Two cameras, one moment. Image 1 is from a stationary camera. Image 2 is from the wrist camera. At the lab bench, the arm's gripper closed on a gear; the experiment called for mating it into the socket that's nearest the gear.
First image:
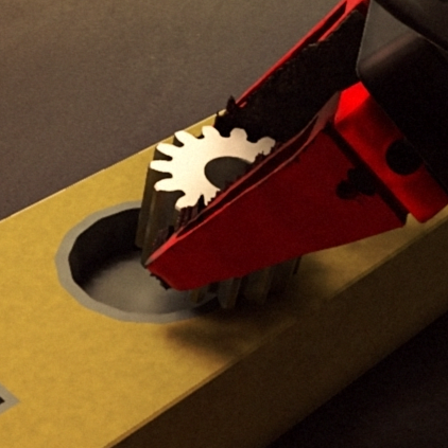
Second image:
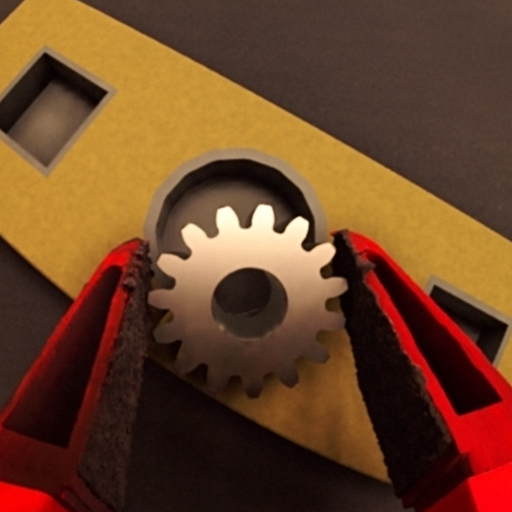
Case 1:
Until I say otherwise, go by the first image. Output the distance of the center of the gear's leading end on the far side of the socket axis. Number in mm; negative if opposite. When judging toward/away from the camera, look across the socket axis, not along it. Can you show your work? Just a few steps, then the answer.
Lower end at (216, 252), socket at (154, 256)
Gap along the axis ≈ 3.4 mm
Pushed straight in, it lands at (216, 263)
Its miss has a component of 6.0 px nearer to the camera
Scale that way ≈ 2.4 px/mm
Offset = 6.0 / 2.4 = 2.5 mm
=> -2.5
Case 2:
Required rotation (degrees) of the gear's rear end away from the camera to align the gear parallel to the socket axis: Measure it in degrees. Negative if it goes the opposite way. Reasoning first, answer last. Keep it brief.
If it were straight, the gear would be seen about 52° from end-on
It's seen about 50° from end-on
Its rear end leans 52 - 50 = 2° nearer to the camera, so its lower end points further from the camera
=> +2
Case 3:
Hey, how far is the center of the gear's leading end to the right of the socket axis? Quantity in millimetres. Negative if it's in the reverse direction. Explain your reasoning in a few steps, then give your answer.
Lower end at (216, 252), socket at (154, 256)
Gap along the axis ≈ 3.4 mm
Pushed straight in, it lands at (216, 263)
Its miss has a component of 61.7 px to the right
Scale that way ≈ 3.84 px/mm
Offset = 61.7 / 3.84 = 16.1 mm
=> +16.1
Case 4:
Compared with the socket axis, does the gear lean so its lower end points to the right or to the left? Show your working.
Lower end at (216, 252)
20 mm back along its center line: (231, 191)
If it were straight, that would be at (217, 189)
The difference has a component of 13.1 px to the right
At about 4.07 px/mm, that's 13.1 / 4.07 = 3.2 mm
Its rear end leans asin(3.2 / 20) = 9° that way, so its lower end points to the left
=> left
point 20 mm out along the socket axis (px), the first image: (153, 194)
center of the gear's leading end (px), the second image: (242, 290)
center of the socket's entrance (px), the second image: (236, 233)
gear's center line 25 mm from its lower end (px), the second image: (249, 304)
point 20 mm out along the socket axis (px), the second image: (239, 217)
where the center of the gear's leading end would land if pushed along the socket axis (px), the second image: (241, 291)
